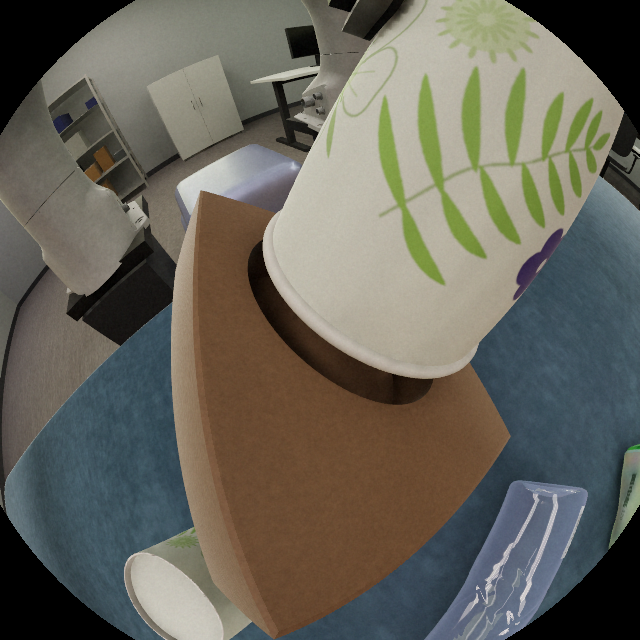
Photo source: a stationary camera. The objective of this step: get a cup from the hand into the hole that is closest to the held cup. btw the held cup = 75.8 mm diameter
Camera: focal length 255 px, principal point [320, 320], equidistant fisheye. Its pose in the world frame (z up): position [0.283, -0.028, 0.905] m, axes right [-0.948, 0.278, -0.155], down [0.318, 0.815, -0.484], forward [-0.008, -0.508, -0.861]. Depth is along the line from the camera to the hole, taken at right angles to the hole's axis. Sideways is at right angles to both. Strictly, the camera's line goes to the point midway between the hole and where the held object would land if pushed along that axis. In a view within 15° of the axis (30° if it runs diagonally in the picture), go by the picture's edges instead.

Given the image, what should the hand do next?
Tilt the cup's rear end 6° right and 15° to the far side, pivoting on its leading end. Then push it straight in.
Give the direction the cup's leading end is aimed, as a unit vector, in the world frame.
[0.48, 0.02, -0.88]
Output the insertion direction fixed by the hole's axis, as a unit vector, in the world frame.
[0.70, 0.09, -0.71]
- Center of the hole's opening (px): [355, 303]
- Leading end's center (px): [384, 271]
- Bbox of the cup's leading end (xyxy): [263, 207, 475, 381]
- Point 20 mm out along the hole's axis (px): [394, 259]
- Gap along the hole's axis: 15.1 mm
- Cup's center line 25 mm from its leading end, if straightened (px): [437, 210]
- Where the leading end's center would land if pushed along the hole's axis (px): [356, 303]
